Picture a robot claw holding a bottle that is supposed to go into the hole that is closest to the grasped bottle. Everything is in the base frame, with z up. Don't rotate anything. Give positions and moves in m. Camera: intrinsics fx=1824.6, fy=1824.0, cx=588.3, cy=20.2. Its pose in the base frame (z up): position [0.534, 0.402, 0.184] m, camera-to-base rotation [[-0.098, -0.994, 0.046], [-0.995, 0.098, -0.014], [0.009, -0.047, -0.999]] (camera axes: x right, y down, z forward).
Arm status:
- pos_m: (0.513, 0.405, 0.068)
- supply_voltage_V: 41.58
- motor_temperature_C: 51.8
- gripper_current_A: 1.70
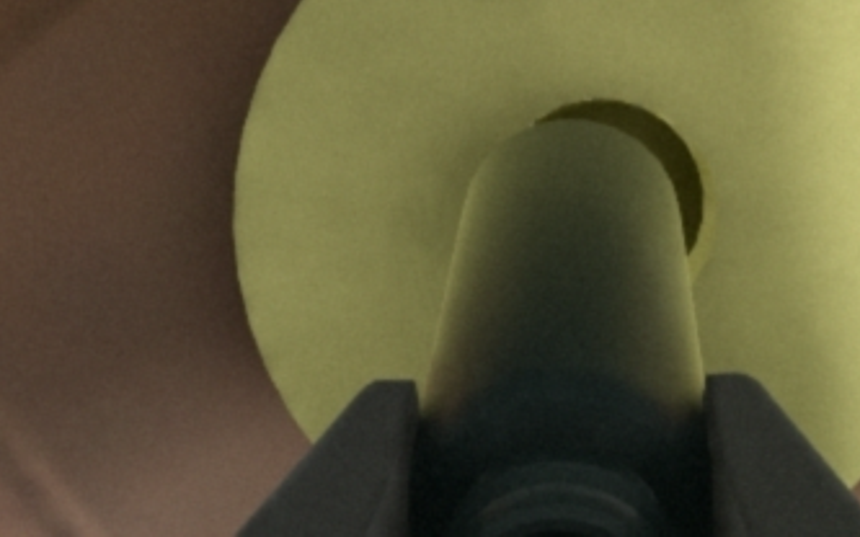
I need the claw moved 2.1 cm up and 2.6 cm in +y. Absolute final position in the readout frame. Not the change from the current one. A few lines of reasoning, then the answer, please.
Now at (0.513, 0.405, 0.068)
Move by (0.000, 0.026, 0.021)
x: 0.513 + 0.000 = 0.513
y: 0.405 + 0.026 = 0.431
z: 0.068 + 0.021 = 0.089
So: (0.513, 0.431, 0.089)
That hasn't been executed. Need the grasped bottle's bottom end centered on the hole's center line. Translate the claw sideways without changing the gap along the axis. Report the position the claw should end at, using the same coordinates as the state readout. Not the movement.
(0.513, 0.402, 0.068)
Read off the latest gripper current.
1.70 A
